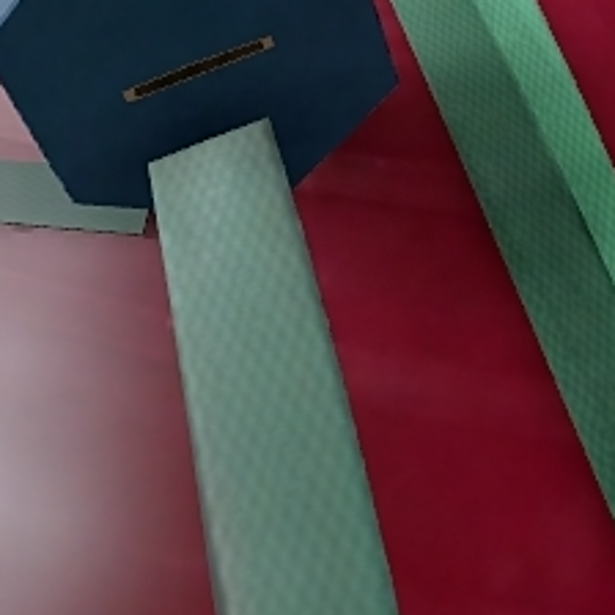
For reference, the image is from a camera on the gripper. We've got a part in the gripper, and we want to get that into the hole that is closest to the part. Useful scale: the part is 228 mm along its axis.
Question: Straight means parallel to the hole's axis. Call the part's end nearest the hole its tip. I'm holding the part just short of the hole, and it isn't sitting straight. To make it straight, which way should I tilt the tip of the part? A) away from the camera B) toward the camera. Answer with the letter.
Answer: A
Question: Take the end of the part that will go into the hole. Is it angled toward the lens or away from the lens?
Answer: Toward the lens
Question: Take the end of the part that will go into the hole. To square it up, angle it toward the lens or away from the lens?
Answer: Away from the lens
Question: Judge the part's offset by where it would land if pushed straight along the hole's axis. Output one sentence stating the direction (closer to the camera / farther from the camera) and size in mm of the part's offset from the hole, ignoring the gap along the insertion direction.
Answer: The part is 6.7 mm farther from the camera.
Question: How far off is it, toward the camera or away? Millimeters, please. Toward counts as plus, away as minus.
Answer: -6.7 mm
